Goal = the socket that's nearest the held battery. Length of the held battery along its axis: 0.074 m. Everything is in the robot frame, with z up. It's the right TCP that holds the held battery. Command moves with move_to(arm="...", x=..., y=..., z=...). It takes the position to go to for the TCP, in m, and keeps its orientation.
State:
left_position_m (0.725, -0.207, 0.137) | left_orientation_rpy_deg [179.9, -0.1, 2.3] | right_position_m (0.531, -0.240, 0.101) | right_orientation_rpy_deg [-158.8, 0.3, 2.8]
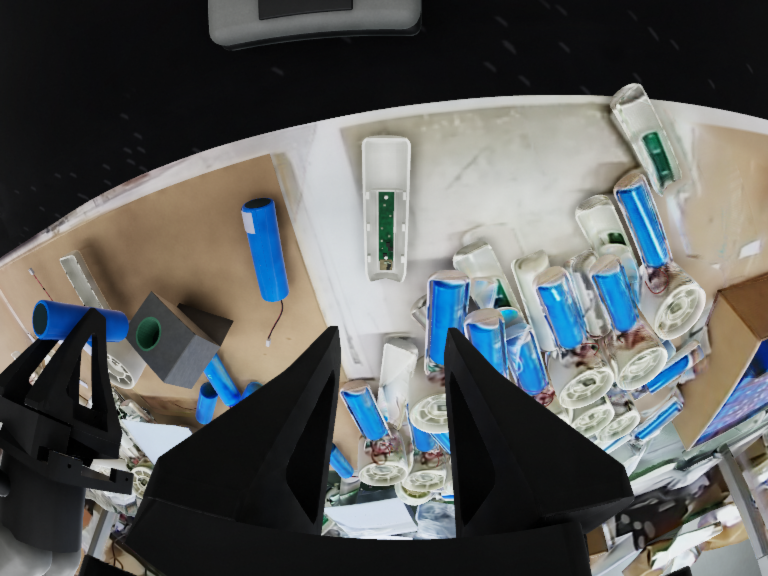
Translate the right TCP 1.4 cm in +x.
move_to(arm="right", x=0.545, y=-0.240, z=0.101)
